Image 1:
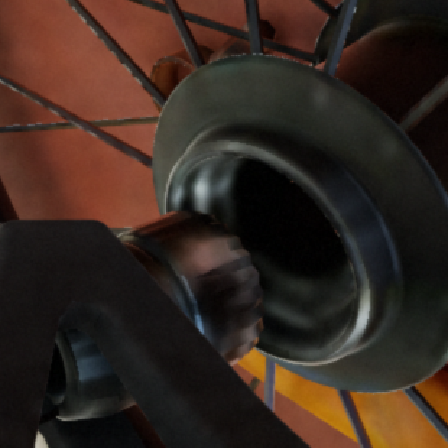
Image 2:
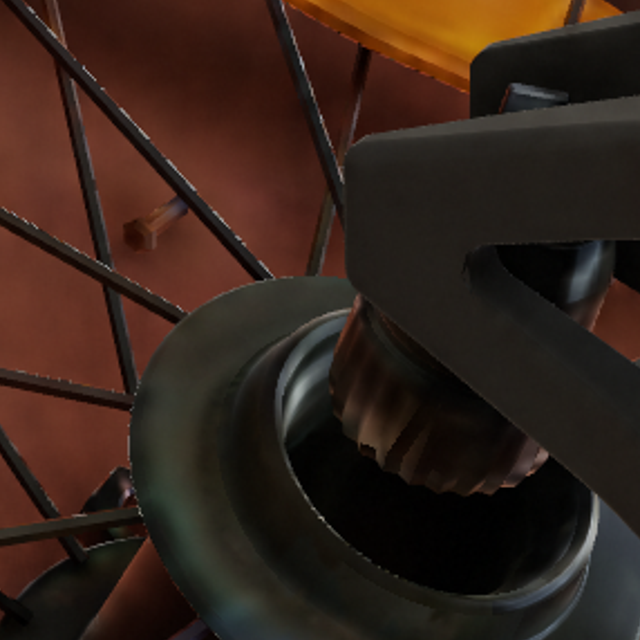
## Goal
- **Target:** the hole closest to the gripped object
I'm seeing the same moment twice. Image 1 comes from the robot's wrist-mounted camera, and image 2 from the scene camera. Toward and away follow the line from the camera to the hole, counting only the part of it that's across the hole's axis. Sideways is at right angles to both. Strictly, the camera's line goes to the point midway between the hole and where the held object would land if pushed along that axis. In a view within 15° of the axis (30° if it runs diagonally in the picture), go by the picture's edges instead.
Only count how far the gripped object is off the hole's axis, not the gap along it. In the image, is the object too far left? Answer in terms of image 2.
Yes
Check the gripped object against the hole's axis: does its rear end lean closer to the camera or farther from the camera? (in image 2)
Farther
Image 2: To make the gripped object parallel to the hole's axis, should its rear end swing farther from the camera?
No
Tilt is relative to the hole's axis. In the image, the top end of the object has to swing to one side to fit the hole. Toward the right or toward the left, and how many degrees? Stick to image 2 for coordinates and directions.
Toward the right, 11°
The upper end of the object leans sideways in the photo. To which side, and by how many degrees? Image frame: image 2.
Left, 11°
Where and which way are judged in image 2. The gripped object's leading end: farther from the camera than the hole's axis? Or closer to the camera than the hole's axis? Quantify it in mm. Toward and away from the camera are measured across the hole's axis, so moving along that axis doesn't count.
Closer, 2.7 mm
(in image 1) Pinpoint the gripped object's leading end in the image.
(216, 280)
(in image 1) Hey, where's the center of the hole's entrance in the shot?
(254, 257)
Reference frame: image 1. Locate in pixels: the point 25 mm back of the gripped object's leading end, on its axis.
(78, 340)
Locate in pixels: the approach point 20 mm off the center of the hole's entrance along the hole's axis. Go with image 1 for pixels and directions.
(167, 327)
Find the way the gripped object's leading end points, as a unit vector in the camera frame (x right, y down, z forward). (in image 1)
[0.80, -0.21, 0.56]
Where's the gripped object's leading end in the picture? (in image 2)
(435, 421)
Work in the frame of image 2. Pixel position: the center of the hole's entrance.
(436, 452)
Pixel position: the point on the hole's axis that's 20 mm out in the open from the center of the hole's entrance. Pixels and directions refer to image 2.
(522, 335)
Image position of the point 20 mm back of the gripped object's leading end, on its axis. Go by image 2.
(495, 272)
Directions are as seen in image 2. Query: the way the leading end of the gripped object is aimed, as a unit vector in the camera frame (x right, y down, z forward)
[-0.32, 0.69, 0.65]
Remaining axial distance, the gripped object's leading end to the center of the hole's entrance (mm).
6.1 mm
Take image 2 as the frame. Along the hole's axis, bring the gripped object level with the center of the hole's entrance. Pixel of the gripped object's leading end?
(410, 456)
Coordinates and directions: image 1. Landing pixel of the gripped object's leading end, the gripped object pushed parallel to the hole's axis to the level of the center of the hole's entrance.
(240, 260)
